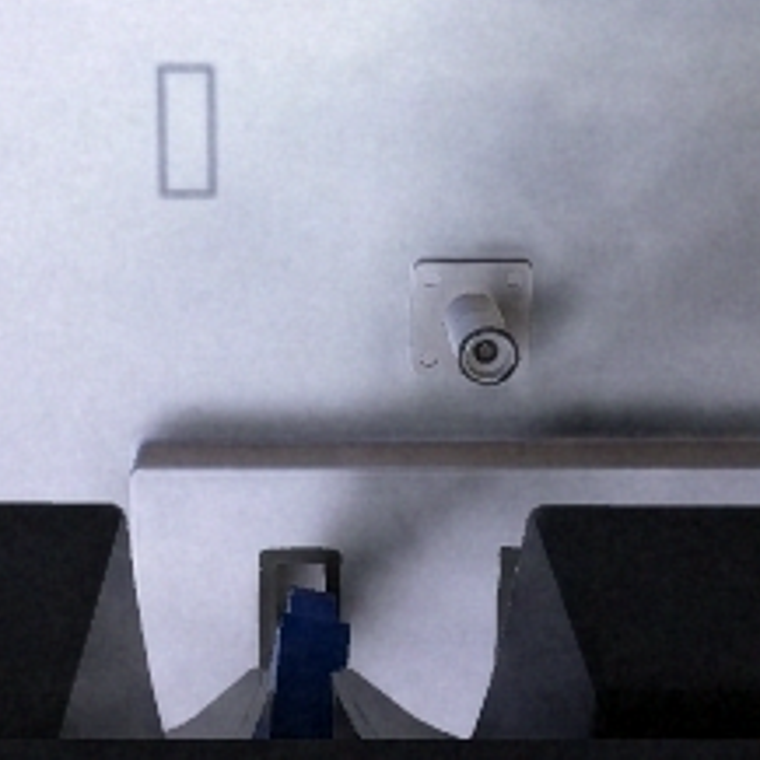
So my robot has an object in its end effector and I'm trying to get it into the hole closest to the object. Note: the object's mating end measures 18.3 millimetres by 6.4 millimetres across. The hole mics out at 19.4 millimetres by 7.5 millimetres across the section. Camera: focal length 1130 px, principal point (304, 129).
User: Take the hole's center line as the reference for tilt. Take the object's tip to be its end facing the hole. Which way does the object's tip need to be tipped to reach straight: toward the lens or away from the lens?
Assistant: Toward the lens, by 4°.
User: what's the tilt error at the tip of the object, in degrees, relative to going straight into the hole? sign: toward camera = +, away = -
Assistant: -4°
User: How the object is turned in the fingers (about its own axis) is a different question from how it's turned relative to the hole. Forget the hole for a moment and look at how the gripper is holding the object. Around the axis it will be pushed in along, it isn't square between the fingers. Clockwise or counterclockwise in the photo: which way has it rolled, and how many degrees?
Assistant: clockwise, 10 degrees
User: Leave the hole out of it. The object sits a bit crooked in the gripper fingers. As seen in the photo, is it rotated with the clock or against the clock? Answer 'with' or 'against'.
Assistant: with
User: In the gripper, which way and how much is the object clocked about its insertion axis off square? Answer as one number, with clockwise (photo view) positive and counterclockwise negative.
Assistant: 10°
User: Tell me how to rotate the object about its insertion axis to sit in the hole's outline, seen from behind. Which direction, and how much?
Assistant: Counterclockwise, 10 degrees
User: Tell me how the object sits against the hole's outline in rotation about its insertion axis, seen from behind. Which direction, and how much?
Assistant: Clockwise, 10 degrees
